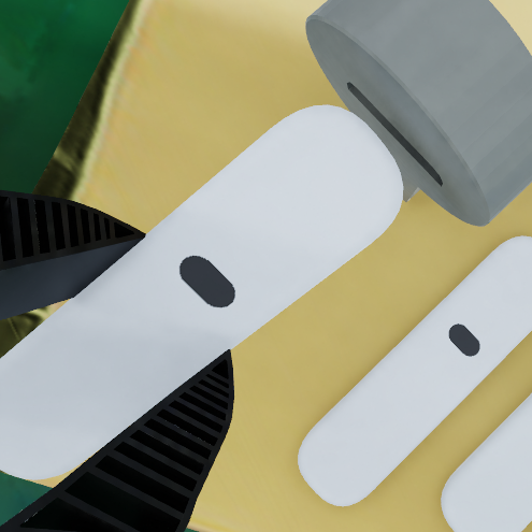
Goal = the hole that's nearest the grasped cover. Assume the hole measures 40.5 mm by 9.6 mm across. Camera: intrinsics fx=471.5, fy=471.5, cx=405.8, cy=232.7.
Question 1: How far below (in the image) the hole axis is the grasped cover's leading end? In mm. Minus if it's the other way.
-1

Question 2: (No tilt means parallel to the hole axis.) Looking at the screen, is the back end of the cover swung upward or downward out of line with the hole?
upward

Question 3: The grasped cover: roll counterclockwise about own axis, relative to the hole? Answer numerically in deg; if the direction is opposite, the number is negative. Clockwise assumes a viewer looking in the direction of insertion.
-19.3

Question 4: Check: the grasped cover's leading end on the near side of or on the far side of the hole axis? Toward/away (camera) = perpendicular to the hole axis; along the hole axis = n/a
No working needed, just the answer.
Near side

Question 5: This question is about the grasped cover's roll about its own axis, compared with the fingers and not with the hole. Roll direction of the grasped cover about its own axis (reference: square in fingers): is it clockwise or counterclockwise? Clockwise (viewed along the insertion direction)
Clockwise

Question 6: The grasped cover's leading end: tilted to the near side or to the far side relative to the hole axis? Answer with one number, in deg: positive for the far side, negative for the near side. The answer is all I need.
-15.6
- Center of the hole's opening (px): x=394, y=132
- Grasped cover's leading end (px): x=380, y=141
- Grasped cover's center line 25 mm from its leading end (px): x=305, y=202
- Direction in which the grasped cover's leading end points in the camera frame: [0.79, -0.59, -0.17]
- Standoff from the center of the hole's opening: 8 mm
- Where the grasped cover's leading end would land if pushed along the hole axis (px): x=403, y=121
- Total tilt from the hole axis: 15.9 degrees
